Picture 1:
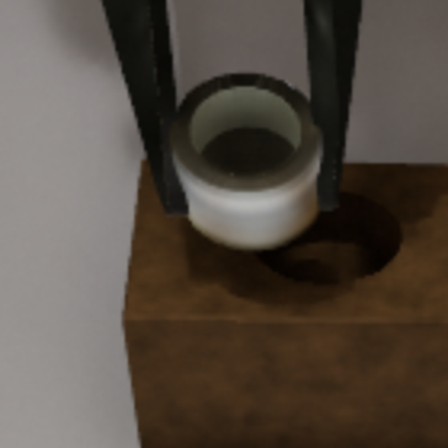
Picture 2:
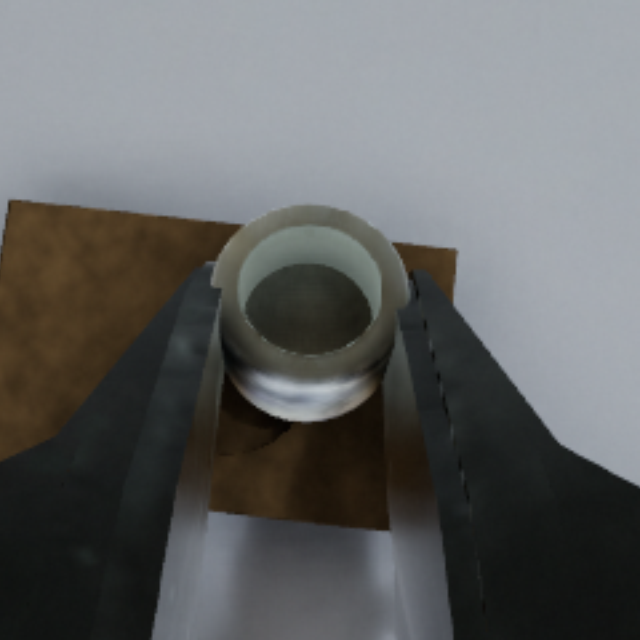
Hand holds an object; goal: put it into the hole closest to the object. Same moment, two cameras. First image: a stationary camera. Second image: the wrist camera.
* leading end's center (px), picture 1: [253, 200]
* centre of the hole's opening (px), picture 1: [326, 236]
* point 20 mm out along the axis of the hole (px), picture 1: [316, 76]
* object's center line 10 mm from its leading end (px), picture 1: [246, 140]
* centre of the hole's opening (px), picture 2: [226, 367]
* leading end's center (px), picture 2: [305, 346]
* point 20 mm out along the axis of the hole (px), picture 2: [205, 350]
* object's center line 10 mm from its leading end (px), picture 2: [309, 297]
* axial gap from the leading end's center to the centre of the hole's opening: 6 mm
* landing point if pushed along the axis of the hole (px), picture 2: [305, 352]
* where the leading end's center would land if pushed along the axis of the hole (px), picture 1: [257, 248]
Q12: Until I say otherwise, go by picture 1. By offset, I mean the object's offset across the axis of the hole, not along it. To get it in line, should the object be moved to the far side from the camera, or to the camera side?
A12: To the far side from the camera, 2 mm.
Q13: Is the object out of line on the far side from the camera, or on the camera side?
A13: On the camera side, 2 mm.
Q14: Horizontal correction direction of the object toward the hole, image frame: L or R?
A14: R
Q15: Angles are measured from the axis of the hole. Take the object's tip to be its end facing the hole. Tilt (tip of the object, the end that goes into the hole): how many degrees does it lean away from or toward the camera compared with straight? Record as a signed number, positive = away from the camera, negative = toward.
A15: 17.2°
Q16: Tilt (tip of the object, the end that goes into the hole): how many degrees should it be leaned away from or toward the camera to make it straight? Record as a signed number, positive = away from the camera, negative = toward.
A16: -17.2°
